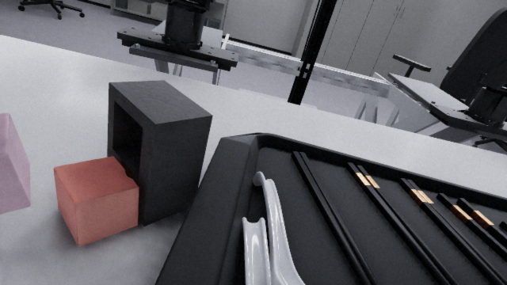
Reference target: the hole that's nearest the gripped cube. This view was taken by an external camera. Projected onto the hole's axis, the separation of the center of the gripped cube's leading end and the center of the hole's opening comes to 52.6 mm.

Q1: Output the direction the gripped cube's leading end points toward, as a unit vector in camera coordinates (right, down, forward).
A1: [0.85, -0.21, 0.48]

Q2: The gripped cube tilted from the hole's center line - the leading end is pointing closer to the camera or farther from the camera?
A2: closer

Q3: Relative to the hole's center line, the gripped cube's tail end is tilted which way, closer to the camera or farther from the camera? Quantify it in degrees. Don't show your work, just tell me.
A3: farther, 15.9°

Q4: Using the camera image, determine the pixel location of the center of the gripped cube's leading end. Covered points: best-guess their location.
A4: (20, 158)

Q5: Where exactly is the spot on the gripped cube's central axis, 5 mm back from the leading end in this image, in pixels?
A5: (7, 161)

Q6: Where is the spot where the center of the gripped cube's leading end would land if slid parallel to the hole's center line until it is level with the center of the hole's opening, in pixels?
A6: (126, 139)

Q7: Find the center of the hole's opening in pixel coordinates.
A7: (126, 139)

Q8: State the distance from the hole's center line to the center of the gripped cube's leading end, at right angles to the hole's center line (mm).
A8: 0.5 mm
